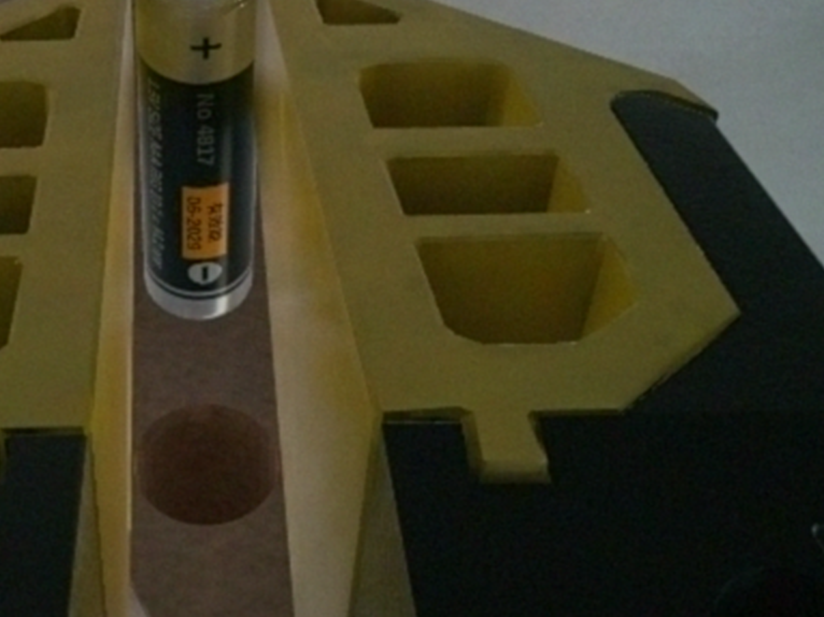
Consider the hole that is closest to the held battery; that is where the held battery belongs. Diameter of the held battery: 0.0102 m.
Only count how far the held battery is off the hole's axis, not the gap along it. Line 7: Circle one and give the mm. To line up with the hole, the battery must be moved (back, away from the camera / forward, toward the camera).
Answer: Back, away from the camera, 3.2 mm
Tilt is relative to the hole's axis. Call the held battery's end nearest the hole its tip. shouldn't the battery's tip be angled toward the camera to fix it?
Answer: yes
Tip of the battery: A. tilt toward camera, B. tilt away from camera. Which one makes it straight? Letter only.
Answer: A
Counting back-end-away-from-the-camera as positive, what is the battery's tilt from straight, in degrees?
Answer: -5 degrees
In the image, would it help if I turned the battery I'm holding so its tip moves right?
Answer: Yes
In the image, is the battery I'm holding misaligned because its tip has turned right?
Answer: No
